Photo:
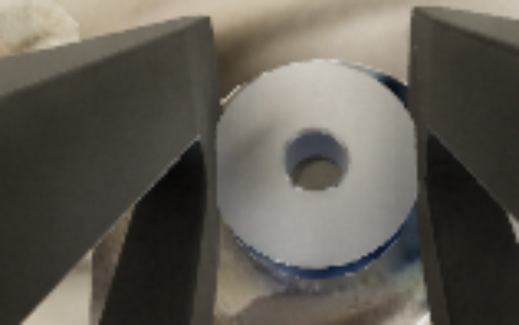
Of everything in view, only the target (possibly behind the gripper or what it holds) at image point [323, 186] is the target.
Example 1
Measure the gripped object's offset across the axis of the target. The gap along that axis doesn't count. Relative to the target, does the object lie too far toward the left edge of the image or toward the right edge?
It lies too far toward the left edge.
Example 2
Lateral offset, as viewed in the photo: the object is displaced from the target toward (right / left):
Left
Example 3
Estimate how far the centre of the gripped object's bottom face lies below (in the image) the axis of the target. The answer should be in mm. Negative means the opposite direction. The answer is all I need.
-0.2
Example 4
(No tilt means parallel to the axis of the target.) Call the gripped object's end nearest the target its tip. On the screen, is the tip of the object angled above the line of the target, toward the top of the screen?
No
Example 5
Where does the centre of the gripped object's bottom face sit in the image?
(316, 182)
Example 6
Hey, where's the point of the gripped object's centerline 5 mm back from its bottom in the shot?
(315, 170)
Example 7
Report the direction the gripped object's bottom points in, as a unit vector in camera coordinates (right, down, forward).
[0.04, 0.30, 0.95]
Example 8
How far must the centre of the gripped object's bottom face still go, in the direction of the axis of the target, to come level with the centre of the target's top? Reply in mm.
Unclear from nearly end-on: about 0 to 9 mm. A side view would settle it.
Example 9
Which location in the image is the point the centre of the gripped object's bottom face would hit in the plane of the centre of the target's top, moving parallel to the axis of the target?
(317, 184)
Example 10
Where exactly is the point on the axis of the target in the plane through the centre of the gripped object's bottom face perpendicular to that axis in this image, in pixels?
(323, 184)
